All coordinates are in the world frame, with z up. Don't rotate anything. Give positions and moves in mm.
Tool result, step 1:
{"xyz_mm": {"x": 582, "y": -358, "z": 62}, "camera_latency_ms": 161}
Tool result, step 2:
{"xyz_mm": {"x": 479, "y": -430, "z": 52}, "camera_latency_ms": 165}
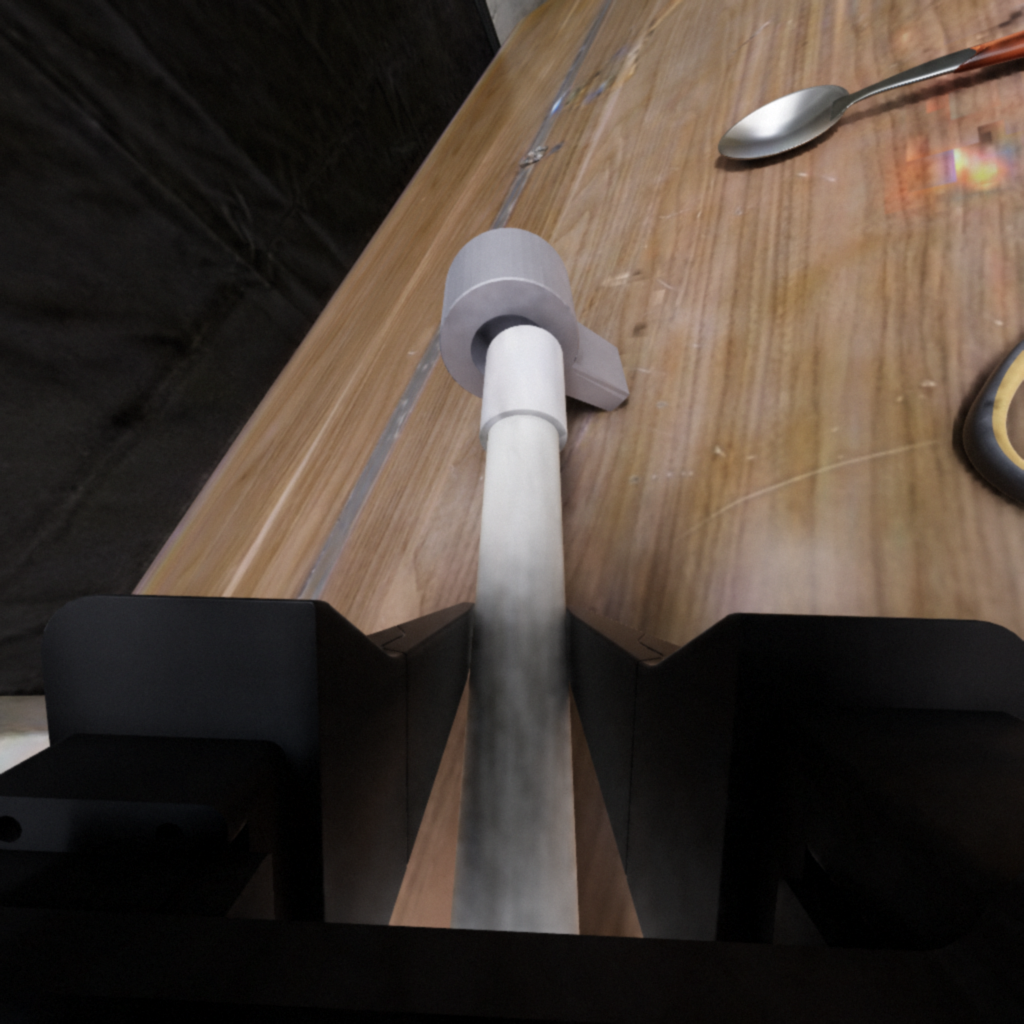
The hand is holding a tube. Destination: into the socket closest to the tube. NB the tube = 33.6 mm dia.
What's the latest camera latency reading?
165 ms
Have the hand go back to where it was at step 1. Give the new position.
{"x": 582, "y": -358, "z": 62}
